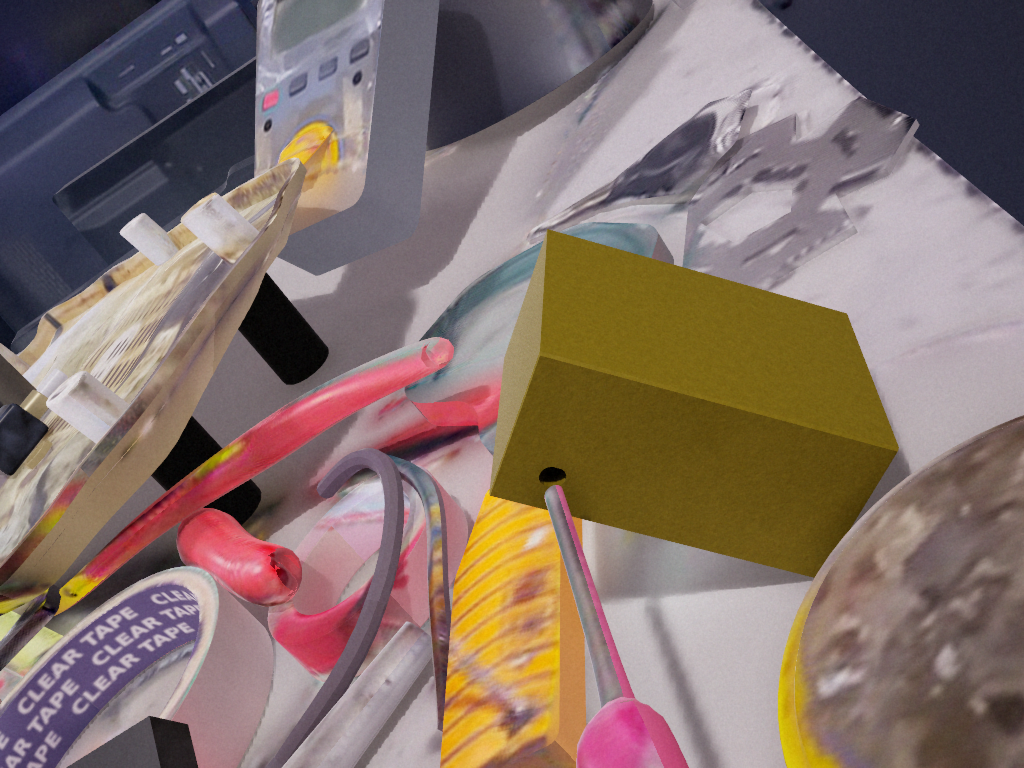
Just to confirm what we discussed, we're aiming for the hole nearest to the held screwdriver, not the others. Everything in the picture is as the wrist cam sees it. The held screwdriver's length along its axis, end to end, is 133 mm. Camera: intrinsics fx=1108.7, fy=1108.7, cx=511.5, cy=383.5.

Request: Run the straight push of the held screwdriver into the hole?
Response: Not yet. Tilt the held screwdriver's back end 13.1 degrees left and 4.1 degrees away from the camera, pivoting on its leading end. Then push it straight in.
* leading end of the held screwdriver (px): [553, 493]
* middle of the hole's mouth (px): [552, 477]
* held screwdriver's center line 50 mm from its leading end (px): [623, 689]
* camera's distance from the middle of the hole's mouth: 21.1 cm
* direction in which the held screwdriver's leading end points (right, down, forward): [-0.18, -0.49, 0.85]
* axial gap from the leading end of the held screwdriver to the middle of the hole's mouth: 5.1 mm
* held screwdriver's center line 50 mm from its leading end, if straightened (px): [545, 708]
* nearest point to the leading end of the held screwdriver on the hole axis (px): [552, 494]
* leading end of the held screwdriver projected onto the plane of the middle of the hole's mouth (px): [553, 475]
